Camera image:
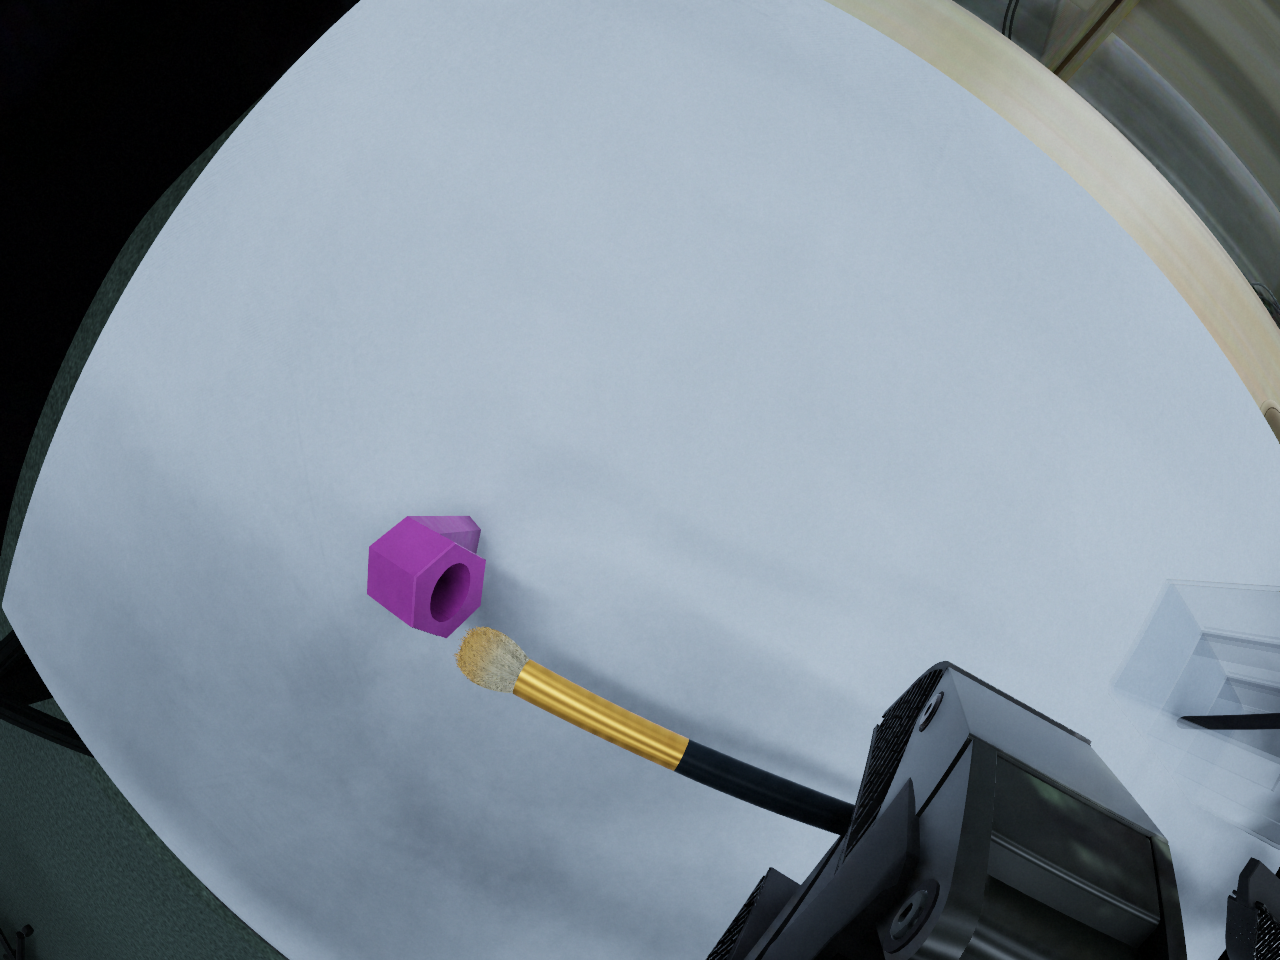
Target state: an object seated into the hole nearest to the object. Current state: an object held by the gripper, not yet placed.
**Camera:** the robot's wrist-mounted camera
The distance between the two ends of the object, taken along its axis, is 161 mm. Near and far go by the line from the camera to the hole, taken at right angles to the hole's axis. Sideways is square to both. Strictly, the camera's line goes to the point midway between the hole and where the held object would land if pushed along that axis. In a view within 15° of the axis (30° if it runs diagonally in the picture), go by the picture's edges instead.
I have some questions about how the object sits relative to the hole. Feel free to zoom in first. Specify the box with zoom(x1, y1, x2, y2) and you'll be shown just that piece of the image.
zoom(360, 520, 660, 820)
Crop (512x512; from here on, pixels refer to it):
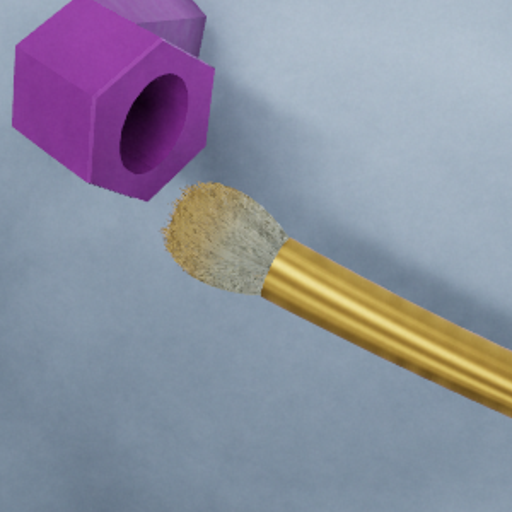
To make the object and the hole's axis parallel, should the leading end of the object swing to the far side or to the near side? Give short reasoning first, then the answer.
If it were straight, the object would be seen about 52° from end-on
It's seen about 71° from end-on
Its rear end leans 71 - 52 = 19° to the far side, so its leading end points to the near side
So: Far side
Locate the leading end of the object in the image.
(171, 206)
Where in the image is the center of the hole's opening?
(154, 124)
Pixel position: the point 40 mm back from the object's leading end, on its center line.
(458, 358)
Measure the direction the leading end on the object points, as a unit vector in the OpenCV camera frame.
[-0.90, -0.40, 0.17]
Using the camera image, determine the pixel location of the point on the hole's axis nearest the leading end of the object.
(195, 149)
